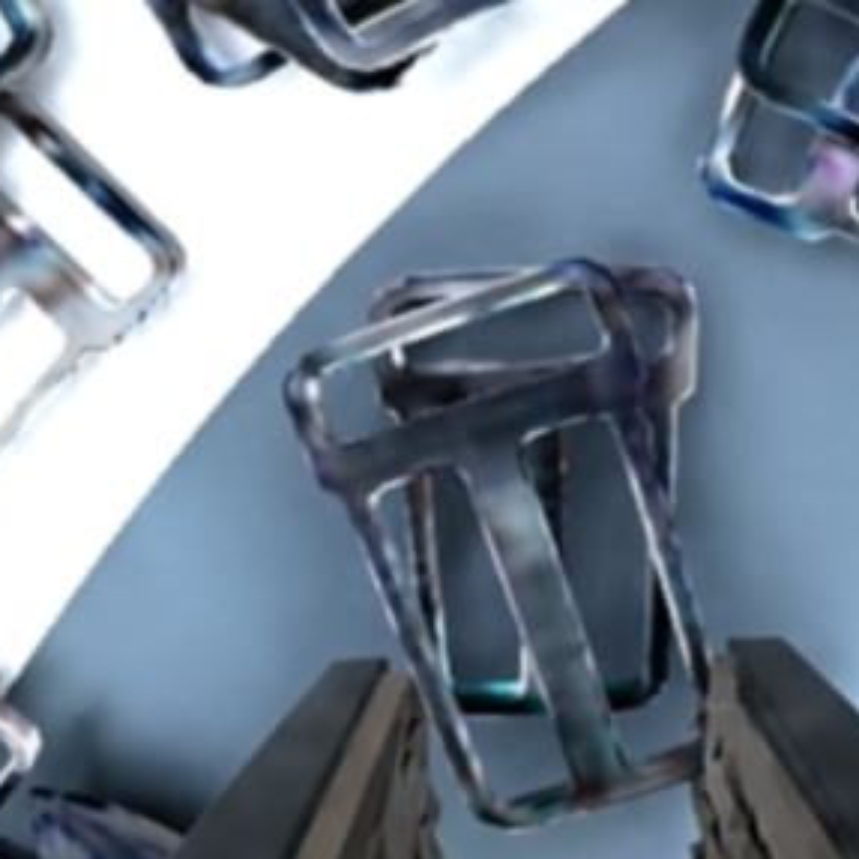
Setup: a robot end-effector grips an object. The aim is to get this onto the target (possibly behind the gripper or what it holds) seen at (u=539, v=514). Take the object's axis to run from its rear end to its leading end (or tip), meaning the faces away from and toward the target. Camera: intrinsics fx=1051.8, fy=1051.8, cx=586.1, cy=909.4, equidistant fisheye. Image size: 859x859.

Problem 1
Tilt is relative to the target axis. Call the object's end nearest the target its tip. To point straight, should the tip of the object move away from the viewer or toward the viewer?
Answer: toward

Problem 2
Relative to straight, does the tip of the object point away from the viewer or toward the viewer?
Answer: away

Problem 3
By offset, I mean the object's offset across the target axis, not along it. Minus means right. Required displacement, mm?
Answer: -0.7 mm

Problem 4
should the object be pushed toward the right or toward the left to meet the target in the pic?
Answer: toward the right
